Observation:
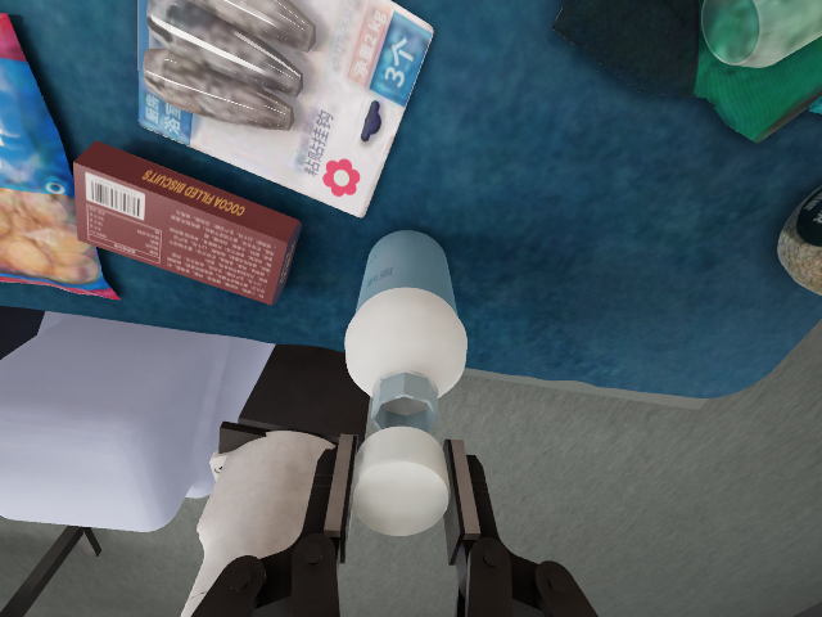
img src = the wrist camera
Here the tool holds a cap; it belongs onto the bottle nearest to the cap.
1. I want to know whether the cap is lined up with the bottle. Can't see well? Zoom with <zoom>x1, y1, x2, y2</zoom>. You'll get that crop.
<zoom>320, 350, 520, 550</zoom>
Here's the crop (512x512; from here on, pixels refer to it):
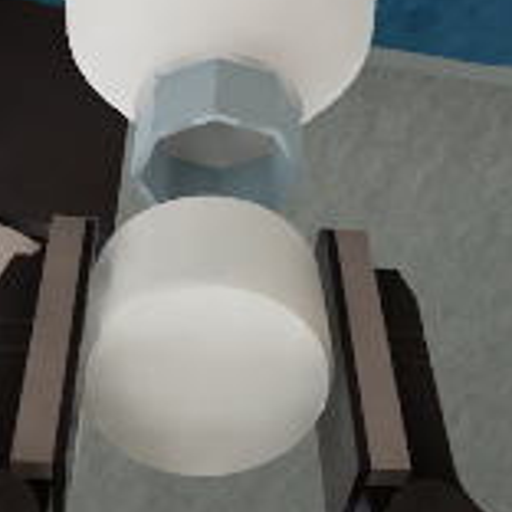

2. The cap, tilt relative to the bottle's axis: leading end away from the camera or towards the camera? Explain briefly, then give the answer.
Leading end at [205, 292]
10 mm back along its center line: [206, 342]
If it were straight, that would be at [204, 352]
The difference has a component of 9.1 px towards the camera
At about 3.99 px/mm, that's 9.1 / 3.99 = 2.3 mm
Its tail end leans asin(2.3 / 10) = 13° that way, so its leading end points away from the camera
Answer: Away

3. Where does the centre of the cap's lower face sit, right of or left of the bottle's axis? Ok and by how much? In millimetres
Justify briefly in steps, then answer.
Leading end at [205, 292], bottle at [218, 176]
Gap along the axis ≈ 20.9 mm
Pushed straight on, it lands at [208, 185]
Its miss has a component of 9.7 px left
Scale that way ≈ 5.7 px/mm
Offset = 9.7 / 5.7 = 1.7 mm
Answer: Left, 1.7 mm

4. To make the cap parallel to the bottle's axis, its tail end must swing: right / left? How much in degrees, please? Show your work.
Leading end at [205, 292]
10 mm back along its center line: [206, 342]
If it were straight, that would be at [204, 352]
The difference has a component of 1.9 px right
At about 6.8 px/mm, that's 1.9 / 6.8 = 0.3 mm
Its tail end leans asin(0.3 / 10) = 2° that way, so its leading end points left
Answer: Left, 2°

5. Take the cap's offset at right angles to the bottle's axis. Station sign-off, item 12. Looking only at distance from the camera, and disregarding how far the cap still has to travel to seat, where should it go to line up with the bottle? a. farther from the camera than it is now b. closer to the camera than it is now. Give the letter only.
b

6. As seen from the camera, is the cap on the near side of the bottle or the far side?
far
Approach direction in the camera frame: [0.00, -0.53, 0.85]
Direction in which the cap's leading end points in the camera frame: [-0.04, -0.32, 0.95]
